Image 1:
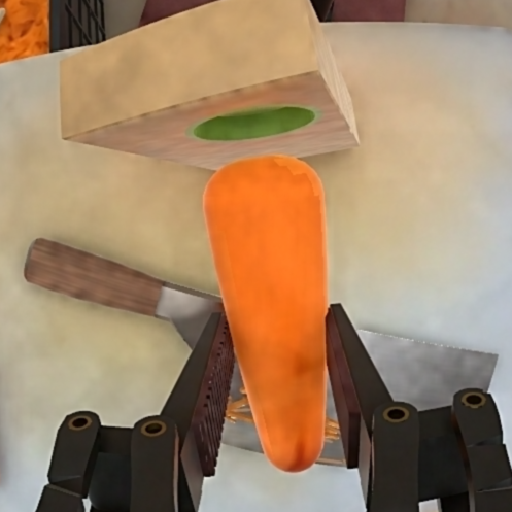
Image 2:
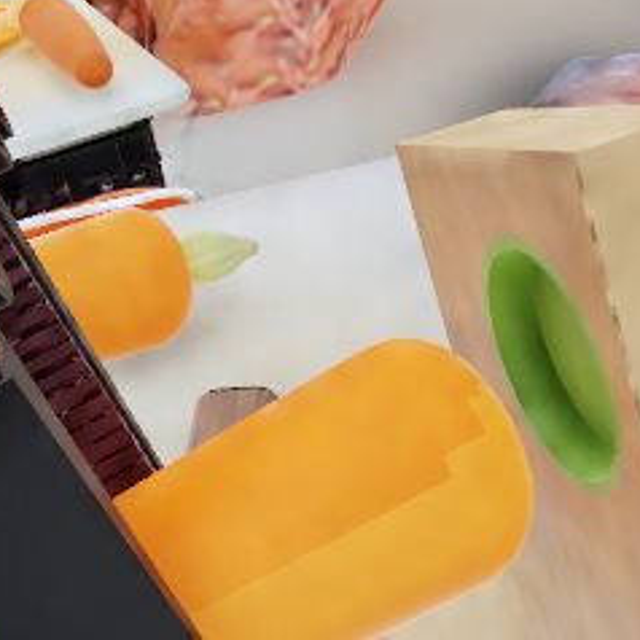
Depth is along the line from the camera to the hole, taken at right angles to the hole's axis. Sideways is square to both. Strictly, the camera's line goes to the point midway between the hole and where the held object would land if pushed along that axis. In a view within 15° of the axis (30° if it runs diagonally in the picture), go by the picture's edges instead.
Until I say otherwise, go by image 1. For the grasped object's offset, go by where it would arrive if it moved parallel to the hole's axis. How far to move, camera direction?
8.7 mm toward the camera.

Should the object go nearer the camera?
Yes

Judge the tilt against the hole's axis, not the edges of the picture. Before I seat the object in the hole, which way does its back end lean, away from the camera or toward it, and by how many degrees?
Away from the camera, by 8 degrees.

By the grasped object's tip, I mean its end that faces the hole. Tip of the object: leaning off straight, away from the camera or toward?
Toward

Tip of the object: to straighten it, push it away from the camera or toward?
Away
